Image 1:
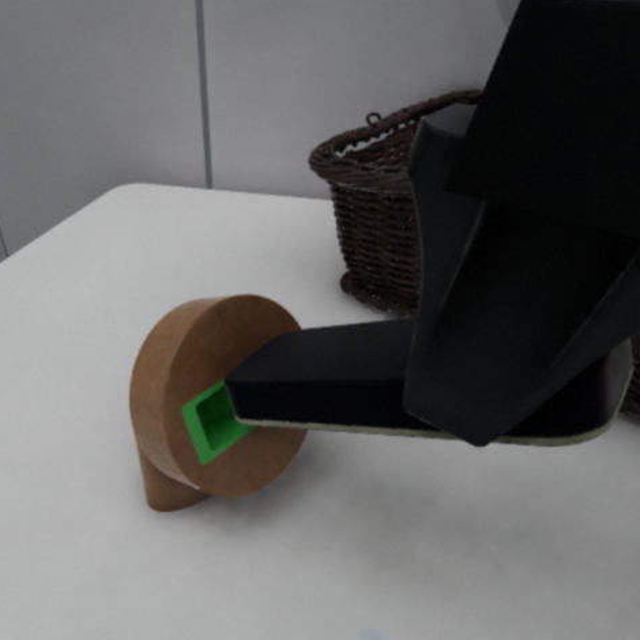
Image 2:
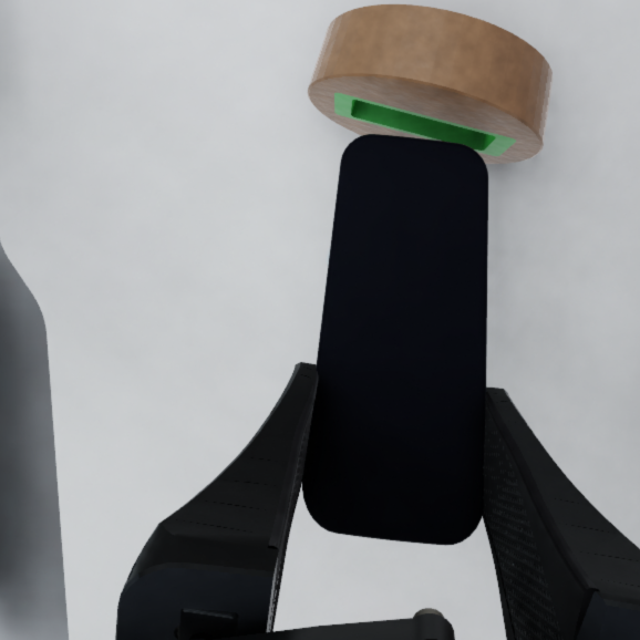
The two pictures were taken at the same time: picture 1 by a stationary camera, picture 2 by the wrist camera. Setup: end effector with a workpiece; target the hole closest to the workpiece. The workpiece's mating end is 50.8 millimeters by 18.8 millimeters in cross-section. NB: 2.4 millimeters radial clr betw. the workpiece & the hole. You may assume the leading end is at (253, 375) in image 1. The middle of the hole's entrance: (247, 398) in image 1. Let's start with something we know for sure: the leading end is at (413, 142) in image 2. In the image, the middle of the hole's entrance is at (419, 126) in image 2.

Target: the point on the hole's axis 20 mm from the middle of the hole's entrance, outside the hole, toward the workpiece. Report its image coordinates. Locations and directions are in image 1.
(282, 403)
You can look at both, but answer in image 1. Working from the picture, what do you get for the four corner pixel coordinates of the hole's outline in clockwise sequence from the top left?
(193, 406), (281, 347), (294, 391), (211, 452)
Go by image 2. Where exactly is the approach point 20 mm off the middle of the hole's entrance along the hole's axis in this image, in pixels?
(408, 175)
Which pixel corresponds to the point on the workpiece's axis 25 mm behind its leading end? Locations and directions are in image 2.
(408, 214)
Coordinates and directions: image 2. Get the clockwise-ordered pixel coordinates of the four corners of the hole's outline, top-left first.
(351, 98), (498, 137), (482, 151), (351, 116)
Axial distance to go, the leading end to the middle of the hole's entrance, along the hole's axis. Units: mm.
10.7 mm
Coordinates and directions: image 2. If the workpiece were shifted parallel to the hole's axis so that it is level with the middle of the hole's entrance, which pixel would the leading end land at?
(420, 115)
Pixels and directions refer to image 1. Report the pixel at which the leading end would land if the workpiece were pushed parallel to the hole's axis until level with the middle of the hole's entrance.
(236, 373)
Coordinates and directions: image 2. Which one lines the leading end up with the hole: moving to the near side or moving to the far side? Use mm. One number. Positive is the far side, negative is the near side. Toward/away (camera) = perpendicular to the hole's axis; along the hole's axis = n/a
13.5
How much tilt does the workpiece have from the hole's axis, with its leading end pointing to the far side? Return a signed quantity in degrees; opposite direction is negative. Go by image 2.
1
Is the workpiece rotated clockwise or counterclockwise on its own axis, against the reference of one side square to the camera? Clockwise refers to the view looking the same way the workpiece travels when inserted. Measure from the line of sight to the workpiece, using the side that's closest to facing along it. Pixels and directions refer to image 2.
Clockwise
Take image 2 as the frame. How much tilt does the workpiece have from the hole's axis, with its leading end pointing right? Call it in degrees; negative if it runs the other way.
-9
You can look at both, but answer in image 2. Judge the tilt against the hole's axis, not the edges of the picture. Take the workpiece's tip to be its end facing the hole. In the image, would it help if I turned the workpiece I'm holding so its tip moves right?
Yes
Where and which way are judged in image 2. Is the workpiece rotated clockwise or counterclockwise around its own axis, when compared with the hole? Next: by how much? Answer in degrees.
1° clockwise
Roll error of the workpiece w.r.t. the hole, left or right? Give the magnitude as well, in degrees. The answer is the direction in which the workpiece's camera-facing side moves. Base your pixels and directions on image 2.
1° right
